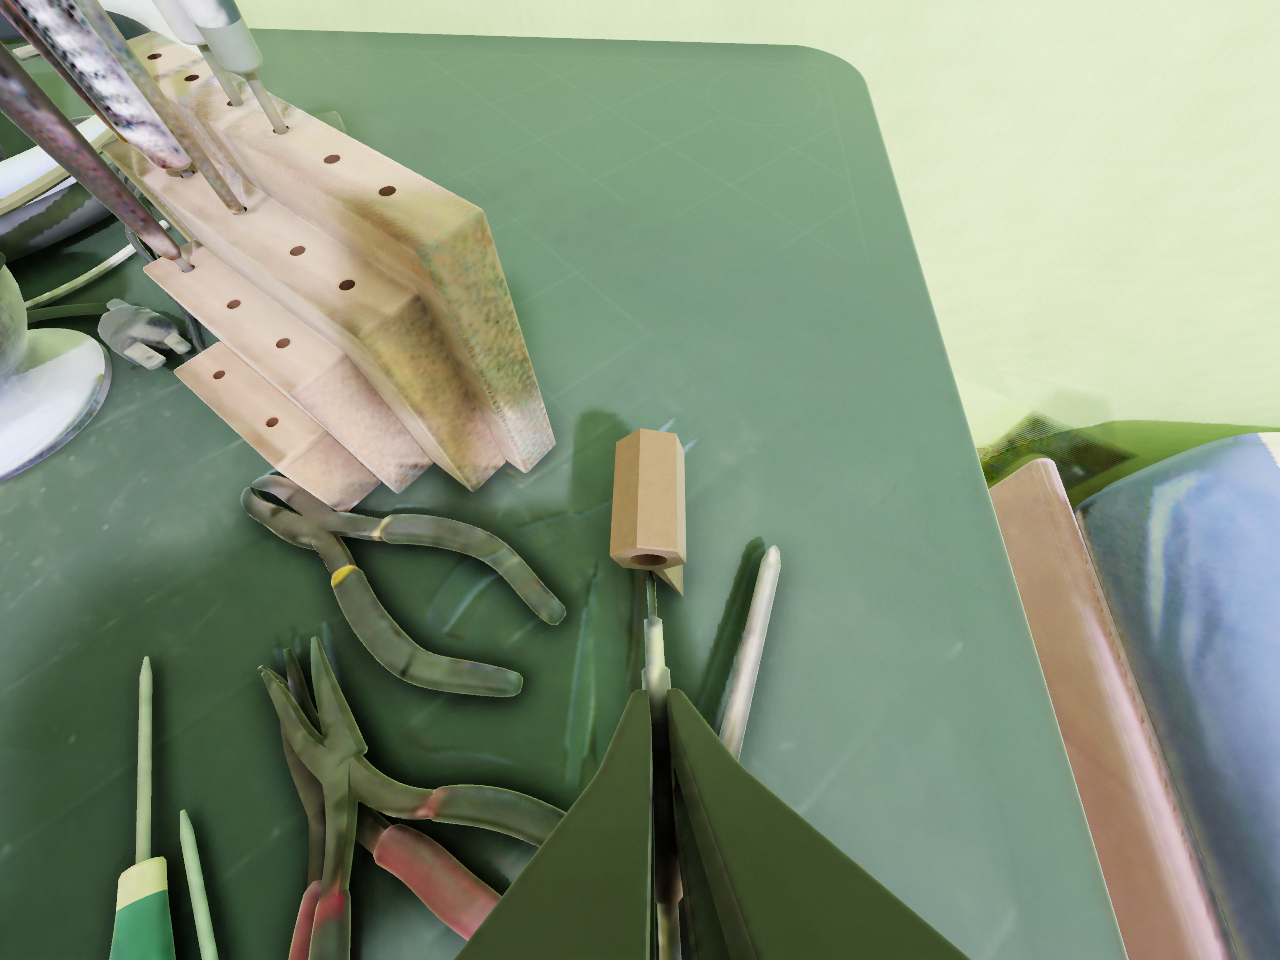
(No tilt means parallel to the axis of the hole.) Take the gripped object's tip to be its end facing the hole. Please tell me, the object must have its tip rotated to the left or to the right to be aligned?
To the right.
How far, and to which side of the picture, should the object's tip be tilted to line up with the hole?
4° to the right
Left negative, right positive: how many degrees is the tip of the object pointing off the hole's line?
-4°
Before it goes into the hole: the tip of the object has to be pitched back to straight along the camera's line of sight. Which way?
Toward the lens
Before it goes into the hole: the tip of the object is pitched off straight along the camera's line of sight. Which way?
Away from the lens
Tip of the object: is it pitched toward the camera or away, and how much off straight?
Away, 2°
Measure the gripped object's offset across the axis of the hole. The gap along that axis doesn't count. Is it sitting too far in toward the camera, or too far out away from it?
Too far out away from it
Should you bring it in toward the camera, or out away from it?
In toward the camera
